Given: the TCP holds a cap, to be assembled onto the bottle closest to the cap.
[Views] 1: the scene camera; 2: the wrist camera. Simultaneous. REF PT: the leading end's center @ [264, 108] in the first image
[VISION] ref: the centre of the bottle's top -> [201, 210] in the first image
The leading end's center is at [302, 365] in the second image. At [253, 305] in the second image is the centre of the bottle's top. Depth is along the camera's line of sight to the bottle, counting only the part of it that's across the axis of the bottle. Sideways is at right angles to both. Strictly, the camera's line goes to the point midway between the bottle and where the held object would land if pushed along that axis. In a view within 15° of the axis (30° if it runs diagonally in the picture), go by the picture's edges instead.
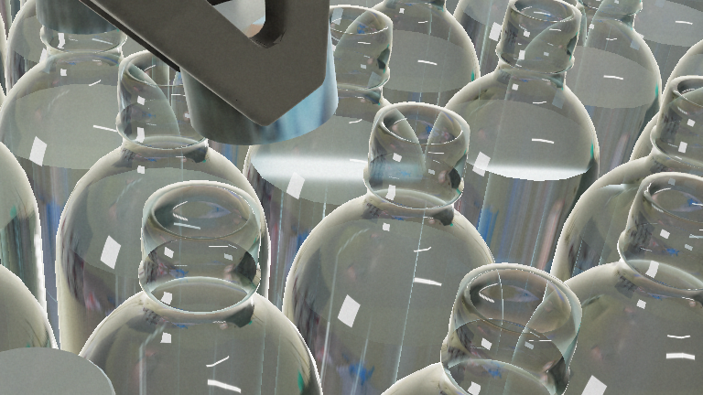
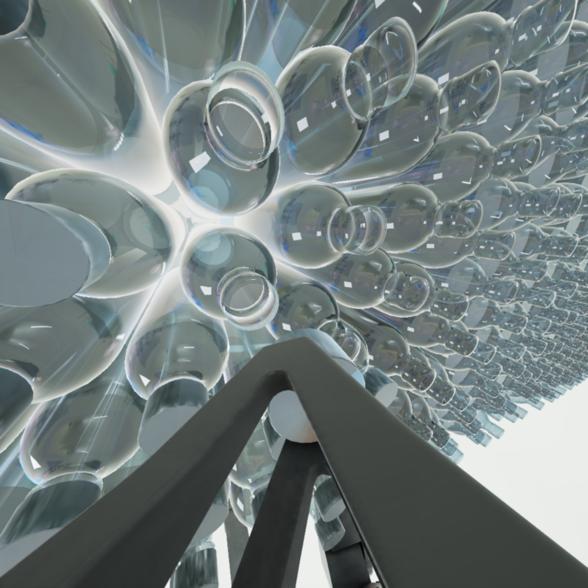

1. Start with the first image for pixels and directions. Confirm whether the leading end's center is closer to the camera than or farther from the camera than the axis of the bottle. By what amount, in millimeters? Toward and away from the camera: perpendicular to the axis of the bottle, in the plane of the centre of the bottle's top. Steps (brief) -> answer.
The first image: leading end at [264, 108], bottle at [201, 210]
The second image: leading end at [302, 365], bottle at [253, 305]
Let g be the gap along the axis, d the offset away from the first image's camera, and s the offset to the right in the first image
s ≈ 11.3 mm
In the first image it looks 19.6 mm out along the axis: 0.83 g + 0.56 d - 0.02 s = 19.6
In the second image it looks 26.6 mm out along the axis: 0.44 g - 0.67 d + 0.59 s = 26.6
Solving: g = 30.5 mm, d = -9.7 mm
So: Closer, 9.7 mm
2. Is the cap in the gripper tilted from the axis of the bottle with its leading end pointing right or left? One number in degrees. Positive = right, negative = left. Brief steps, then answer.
Leading end at [264, 108]
10 mm back along its center line: [256, 59]
If it were straight, that would be at [267, 59]
The difference has a component of 10.7 px left
At about 5.5 px/mm, that's 10.7 / 5.5 = 1.9 mm
Its rear end leans asin(1.9 / 10) = 11° that way, so its leading end points right
So: +11
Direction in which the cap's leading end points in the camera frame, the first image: [0.09, 0.84, 0.54]
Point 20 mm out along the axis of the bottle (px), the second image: [267, 326]
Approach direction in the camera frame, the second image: [-0.43, -0.31, 0.85]
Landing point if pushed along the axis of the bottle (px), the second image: [272, 325]
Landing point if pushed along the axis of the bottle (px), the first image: [255, 239]
